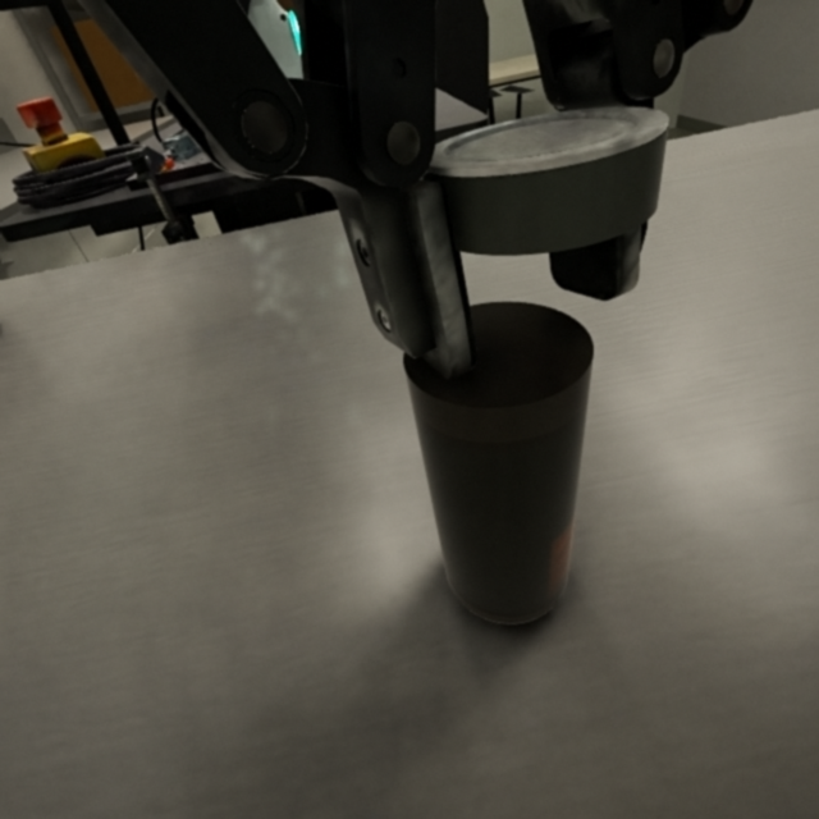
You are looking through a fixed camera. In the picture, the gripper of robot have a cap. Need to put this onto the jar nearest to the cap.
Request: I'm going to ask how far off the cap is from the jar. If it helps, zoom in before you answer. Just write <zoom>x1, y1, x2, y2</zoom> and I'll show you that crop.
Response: <zoom>300, 0, 700, 400</zoom>
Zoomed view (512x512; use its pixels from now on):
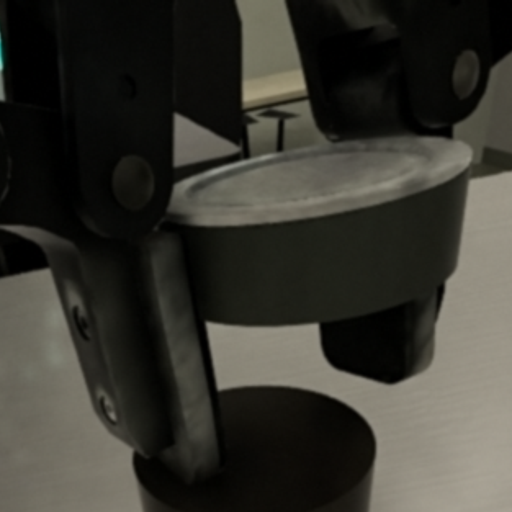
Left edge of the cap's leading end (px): [168, 290]
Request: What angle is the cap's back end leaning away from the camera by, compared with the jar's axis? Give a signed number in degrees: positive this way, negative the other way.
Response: 2
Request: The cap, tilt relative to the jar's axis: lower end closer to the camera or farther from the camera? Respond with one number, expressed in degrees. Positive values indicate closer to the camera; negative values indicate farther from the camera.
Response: 2
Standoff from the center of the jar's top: 25.2 mm
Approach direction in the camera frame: [0.16, 0.75, 0.64]
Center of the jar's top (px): [248, 443]
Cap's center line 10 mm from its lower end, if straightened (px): [304, 197]
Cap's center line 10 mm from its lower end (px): [302, 196]
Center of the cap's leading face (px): [303, 271]
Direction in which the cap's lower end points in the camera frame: [0.18, 0.77, 0.61]
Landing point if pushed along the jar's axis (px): [301, 419]
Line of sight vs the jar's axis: 56°
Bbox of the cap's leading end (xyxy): [168, 230, 457, 326]
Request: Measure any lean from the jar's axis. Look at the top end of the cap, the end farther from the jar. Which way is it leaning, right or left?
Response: Left
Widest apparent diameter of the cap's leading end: 291 px
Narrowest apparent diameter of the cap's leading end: 90 px
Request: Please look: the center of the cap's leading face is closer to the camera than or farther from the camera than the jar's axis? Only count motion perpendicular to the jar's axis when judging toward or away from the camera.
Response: Farther
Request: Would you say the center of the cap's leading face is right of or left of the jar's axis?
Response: Right
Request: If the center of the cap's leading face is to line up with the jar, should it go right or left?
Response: Left
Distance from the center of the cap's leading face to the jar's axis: 11.1 mm
